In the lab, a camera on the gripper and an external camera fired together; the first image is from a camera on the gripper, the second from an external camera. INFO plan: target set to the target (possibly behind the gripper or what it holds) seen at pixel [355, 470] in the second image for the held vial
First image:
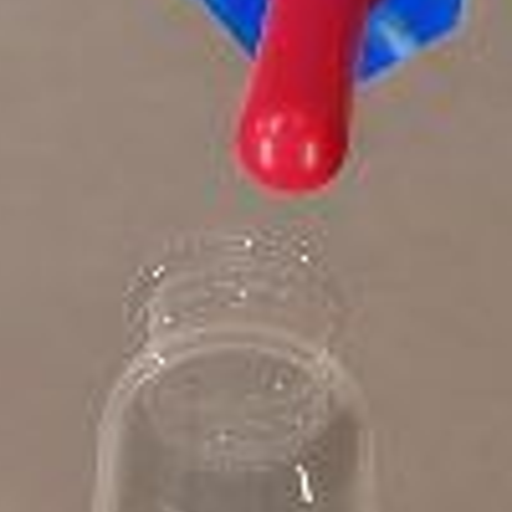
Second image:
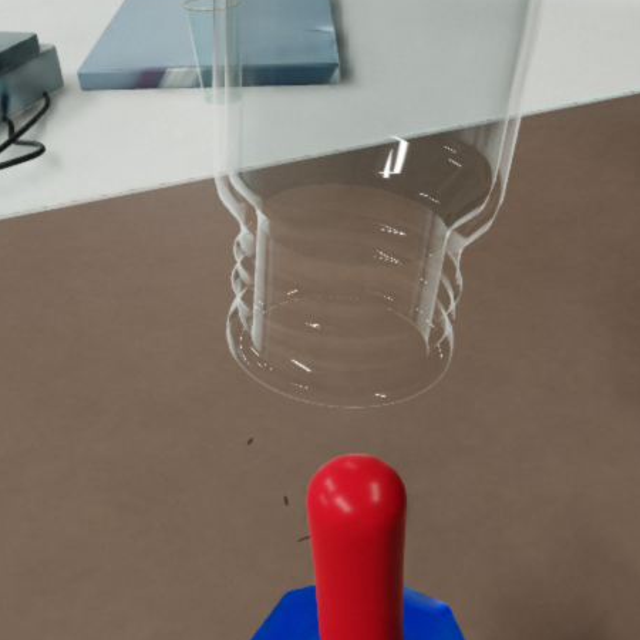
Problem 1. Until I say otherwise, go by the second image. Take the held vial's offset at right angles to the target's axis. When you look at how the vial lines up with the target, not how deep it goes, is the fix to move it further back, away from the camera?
Yes

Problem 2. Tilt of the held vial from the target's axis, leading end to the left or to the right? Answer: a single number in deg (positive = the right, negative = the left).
-8

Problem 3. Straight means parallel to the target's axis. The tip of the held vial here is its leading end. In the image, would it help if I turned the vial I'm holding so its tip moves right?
Yes

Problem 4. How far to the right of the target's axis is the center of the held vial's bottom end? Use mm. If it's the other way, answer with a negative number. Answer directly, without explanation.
-1.3
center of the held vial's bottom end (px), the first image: (237, 310)
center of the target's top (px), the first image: (286, 166)
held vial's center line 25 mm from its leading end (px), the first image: (235, 485)
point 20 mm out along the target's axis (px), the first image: (262, 282)
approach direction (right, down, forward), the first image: [0.13, -0.76, 0.63]
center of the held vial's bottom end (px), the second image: (339, 344)
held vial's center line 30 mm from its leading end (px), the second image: (372, 47)
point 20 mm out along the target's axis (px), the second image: (350, 335)
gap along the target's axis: 21.3 mm
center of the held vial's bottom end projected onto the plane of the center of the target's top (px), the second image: (345, 491)
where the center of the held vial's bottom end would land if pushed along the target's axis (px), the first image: (264, 186)

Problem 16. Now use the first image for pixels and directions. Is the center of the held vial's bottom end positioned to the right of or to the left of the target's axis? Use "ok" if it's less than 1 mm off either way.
left

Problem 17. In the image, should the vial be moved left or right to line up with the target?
Right
